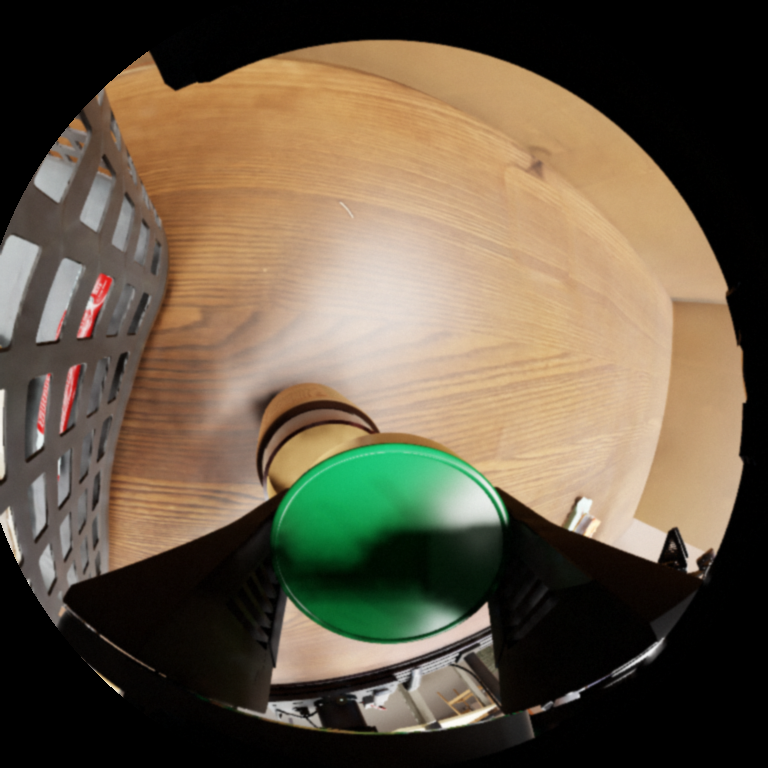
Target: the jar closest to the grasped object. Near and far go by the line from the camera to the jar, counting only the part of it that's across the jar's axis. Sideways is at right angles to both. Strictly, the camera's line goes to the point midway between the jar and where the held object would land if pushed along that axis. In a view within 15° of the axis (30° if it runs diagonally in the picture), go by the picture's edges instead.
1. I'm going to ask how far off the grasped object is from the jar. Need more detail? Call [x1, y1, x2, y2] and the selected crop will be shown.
[130, 290, 550, 710]
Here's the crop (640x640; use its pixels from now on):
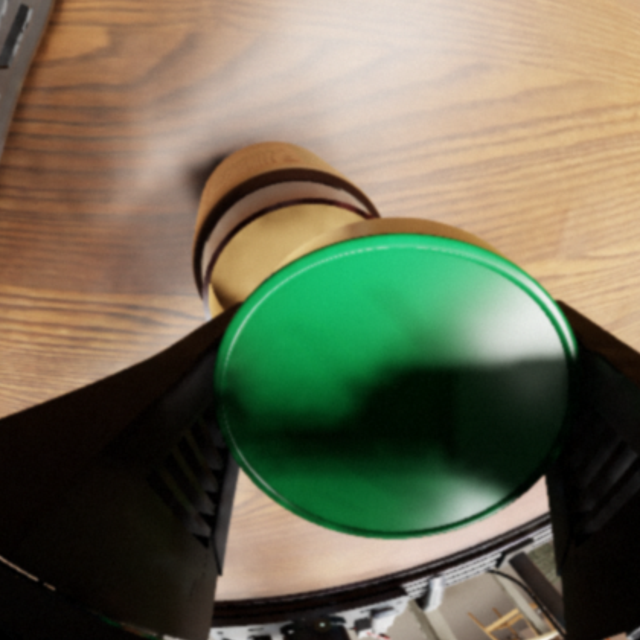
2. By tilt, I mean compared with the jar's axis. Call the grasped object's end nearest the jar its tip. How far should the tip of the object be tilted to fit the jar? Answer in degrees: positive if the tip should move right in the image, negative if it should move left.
-14°
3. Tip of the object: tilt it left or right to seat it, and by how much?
Left by 14°
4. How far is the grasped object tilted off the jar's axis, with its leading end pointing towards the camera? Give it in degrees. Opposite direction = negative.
-21
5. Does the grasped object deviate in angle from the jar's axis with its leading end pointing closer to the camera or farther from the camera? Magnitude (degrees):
Farther, 21 deg
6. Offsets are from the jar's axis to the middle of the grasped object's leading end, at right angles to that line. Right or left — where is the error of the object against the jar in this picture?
Right
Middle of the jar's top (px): (308, 298)
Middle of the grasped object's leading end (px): (396, 369)
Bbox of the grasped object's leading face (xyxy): [243, 218, 547, 483]
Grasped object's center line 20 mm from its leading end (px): (399, 418)
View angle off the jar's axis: 31 deg
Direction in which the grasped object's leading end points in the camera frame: [-0.01, 0.07, 1.00]
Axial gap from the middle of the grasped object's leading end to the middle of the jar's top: 37.6 mm
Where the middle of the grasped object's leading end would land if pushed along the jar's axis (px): (345, 292)
